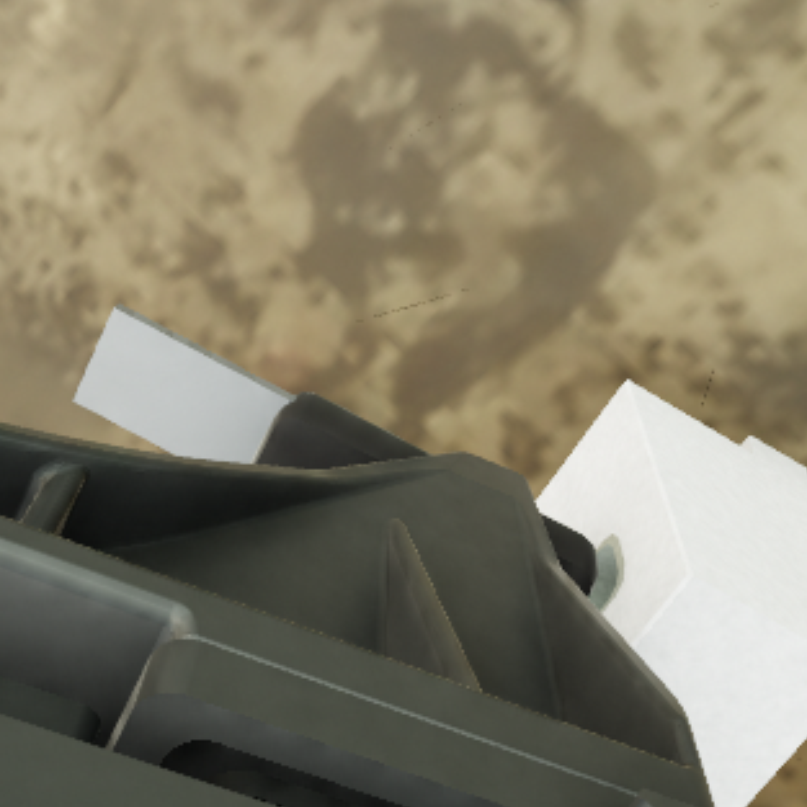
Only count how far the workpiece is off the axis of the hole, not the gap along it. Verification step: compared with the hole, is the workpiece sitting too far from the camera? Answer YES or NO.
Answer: NO
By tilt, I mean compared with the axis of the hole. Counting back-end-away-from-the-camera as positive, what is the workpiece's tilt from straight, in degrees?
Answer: 9 degrees
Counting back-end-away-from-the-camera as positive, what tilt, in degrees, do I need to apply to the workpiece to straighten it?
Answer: -9 degrees
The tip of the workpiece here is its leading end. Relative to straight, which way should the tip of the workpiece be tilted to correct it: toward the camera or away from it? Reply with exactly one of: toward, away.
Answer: away
